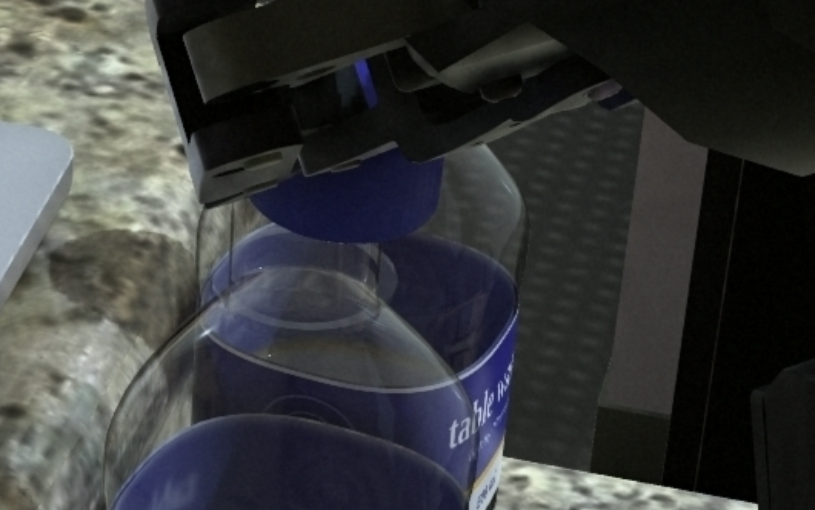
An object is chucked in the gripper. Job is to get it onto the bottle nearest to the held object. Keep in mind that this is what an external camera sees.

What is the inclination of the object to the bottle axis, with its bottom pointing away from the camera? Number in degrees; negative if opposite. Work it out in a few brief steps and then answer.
If it were straight, the object would be seen about 60° from end-on
It's seen about 56° from end-on
Its rear end leans 60 - 56 = 4° towards the camera, so its bottom points away from the camera
=> +4
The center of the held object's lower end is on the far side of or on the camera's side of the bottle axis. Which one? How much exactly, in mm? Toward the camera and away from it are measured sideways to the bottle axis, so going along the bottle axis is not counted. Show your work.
Bottom at (341, 190), bottle at (308, 203)
Gap along the axis ≈ 11.2 mm
Pushed straight on, it lands at (337, 249)
Its miss has a component of 44.6 px towards the camera
Scale that way ≈ 3.07 px/mm
Offset = 44.6 / 3.07 = 14.5 mm
=> Camera's side, 14.5 mm
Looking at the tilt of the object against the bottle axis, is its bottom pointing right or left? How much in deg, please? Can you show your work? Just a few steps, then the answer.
Bottom at (341, 190)
10 mm back along its center line: (347, 137)
If it were straight, that would be at (345, 135)
The difference has a component of 2.5 px right
At about 6.31 px/mm, that's 2.5 / 6.31 = 0.4 mm
Its rear end leans asin(0.4 / 10) = 2° that way, so its bottom points left
=> Left, 2°
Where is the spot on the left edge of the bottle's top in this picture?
(231, 198)
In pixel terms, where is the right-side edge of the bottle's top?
(385, 208)
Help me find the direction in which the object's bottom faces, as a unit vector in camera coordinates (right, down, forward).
[-0.10, 0.80, 0.58]
